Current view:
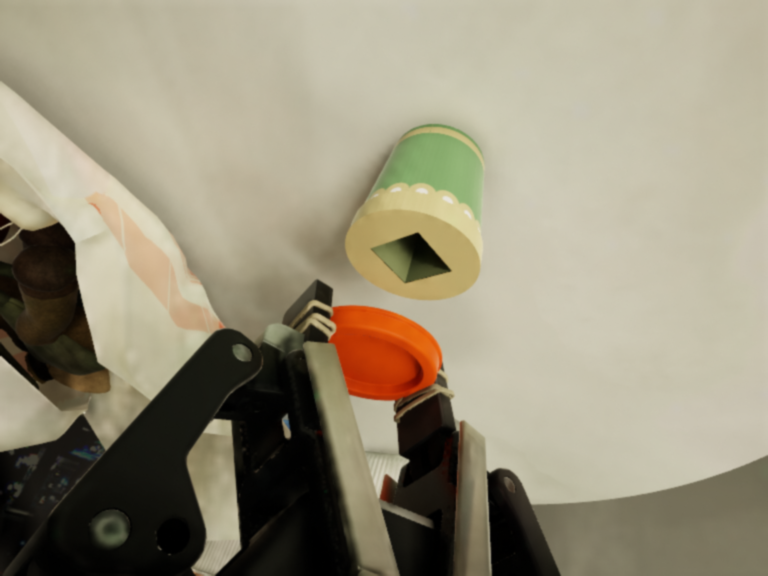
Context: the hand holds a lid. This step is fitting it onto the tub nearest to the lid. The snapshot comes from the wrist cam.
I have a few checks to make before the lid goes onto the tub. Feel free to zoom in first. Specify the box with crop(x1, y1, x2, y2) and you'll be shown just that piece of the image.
crop(270, 150, 550, 430)
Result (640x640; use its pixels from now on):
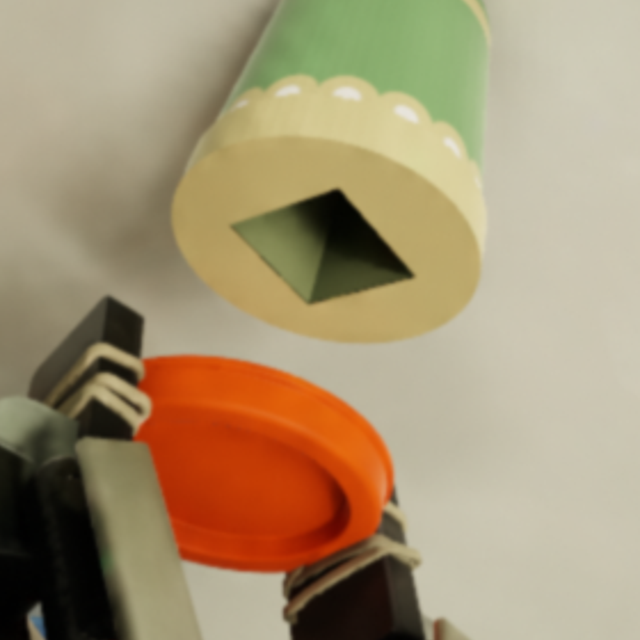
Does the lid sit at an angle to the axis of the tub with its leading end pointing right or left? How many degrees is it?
4° left
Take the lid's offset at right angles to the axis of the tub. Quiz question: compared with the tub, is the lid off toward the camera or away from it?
Away from it
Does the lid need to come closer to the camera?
Yes.
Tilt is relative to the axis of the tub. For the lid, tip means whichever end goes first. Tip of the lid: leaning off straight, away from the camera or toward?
Away
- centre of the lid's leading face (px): (230, 456)
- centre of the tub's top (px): (322, 251)
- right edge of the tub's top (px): (474, 295)
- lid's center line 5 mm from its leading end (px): (223, 483)
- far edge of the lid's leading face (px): (210, 531)
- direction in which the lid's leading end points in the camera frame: [0.17, -0.76, 0.63]
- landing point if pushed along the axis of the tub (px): (264, 342)
